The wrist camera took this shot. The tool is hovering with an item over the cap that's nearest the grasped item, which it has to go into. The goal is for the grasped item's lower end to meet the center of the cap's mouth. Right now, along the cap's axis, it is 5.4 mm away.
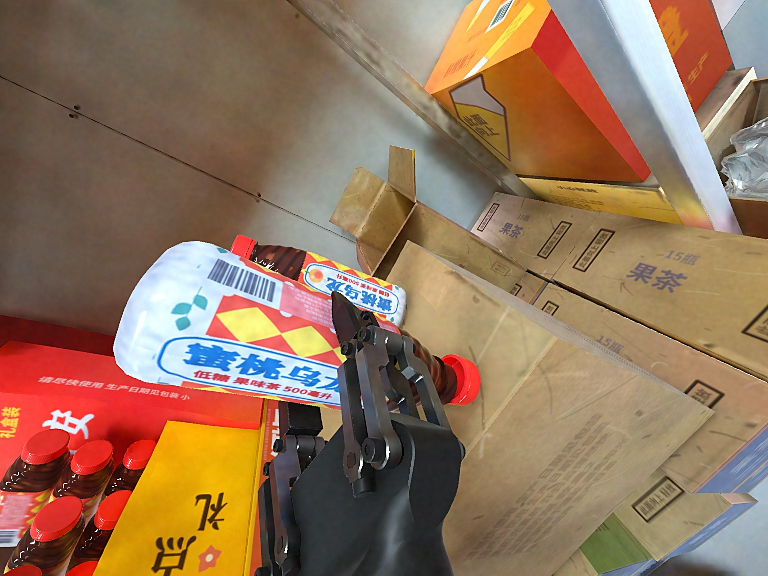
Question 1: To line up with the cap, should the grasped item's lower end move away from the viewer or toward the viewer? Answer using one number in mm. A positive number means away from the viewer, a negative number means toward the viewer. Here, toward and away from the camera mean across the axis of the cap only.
-1.7
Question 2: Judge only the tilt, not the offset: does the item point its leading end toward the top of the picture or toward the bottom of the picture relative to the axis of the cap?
down
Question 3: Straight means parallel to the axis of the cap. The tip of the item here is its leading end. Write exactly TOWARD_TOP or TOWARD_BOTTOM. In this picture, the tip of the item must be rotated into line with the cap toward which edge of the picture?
TOWARD_TOP
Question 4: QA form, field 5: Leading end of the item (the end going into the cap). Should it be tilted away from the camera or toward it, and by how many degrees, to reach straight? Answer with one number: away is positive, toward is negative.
-3°
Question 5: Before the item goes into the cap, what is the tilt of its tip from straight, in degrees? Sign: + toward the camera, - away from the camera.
-3°
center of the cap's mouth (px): [448, 377]
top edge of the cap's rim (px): [452, 357]
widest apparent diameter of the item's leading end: 43 px
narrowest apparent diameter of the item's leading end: 30 px
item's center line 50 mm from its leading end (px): [394, 369]
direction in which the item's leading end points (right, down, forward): [0.80, 0.37, 0.48]
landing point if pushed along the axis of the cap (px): [446, 384]
